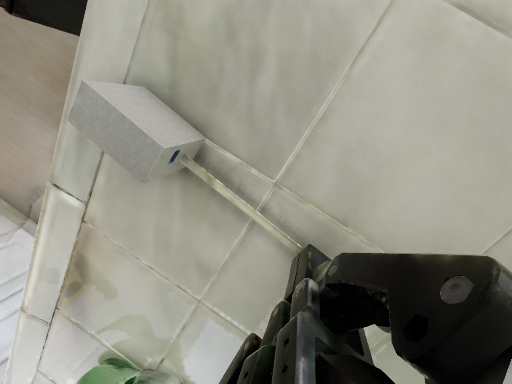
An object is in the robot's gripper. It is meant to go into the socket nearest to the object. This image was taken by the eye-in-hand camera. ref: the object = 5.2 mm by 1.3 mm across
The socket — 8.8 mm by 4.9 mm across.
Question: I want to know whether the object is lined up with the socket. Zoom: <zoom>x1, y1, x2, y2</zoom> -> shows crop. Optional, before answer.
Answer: <zoom>150, 130, 250, 230</zoom>
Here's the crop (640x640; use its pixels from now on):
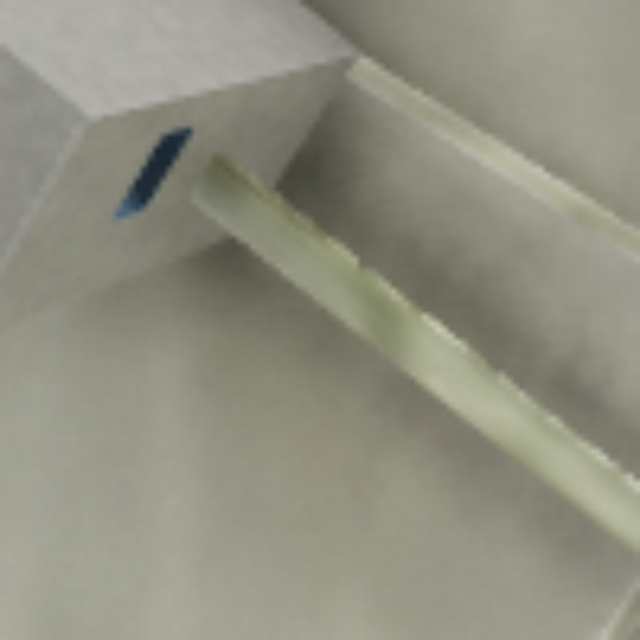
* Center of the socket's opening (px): (153, 173)
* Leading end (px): (205, 175)
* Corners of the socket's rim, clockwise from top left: (162, 136), (195, 126), (145, 208), (112, 219)
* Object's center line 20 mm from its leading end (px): (386, 320)
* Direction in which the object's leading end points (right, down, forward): [-0.78, -0.62, -0.02]
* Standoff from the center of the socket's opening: 0.5 mm
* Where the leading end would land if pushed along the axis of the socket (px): (200, 171)
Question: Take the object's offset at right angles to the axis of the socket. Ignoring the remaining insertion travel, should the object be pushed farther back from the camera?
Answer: No.
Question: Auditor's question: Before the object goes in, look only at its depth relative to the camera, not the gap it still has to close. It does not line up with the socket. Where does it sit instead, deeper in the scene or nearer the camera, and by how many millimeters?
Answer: Deeper in the scene, 8.6 mm
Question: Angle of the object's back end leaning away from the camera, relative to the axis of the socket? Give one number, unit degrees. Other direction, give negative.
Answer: 2
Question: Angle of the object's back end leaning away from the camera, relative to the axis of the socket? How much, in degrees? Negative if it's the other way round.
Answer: 2
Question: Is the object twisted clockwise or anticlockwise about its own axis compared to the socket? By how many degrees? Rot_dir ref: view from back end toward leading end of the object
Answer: Can't tell exactly from this view: somewhere between 30° clockwise and 19° anticlockwise. A closer look or another angle would help.
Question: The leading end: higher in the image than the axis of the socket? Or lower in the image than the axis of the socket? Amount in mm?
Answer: 2.6 mm higher
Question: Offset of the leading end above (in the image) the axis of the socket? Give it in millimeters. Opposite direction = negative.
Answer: 2.6
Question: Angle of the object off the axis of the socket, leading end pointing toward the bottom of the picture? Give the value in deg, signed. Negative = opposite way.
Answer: 1
